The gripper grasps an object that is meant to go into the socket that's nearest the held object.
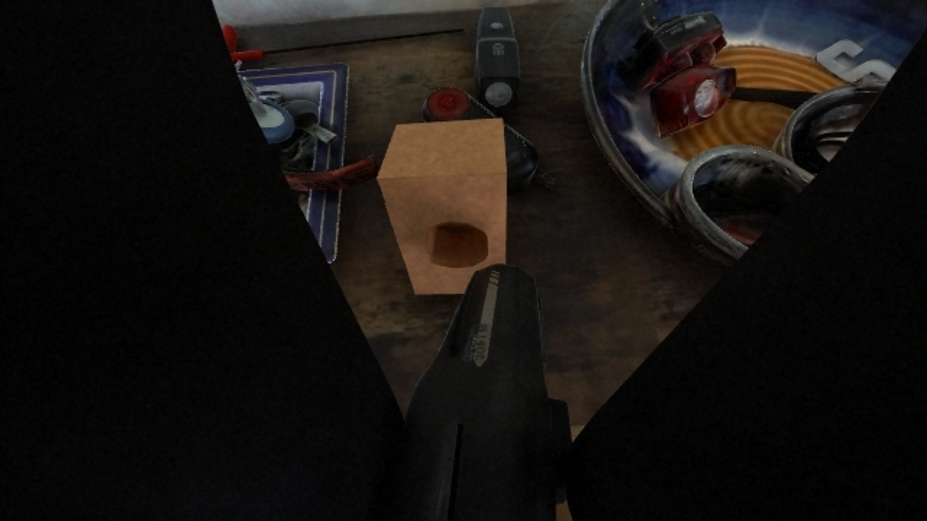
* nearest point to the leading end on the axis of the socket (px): (450, 289)
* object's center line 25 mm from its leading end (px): (497, 329)
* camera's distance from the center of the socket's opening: 15.7 cm
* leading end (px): (502, 290)

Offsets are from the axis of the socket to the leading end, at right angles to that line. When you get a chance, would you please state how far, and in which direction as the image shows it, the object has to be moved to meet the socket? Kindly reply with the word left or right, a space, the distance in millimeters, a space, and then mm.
left 21 mm

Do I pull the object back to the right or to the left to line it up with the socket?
left
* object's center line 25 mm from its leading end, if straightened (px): (504, 345)
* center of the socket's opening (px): (454, 246)

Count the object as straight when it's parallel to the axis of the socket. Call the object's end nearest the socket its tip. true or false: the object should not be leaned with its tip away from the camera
true

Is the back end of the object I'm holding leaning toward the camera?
Yes.
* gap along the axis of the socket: 25 mm

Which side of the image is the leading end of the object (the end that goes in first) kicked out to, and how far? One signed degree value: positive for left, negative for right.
-7°

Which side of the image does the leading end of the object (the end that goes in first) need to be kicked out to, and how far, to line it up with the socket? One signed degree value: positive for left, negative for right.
7°
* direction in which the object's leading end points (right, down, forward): [0.16, -0.46, 0.87]
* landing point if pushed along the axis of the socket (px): (500, 248)
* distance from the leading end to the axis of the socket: 21 mm
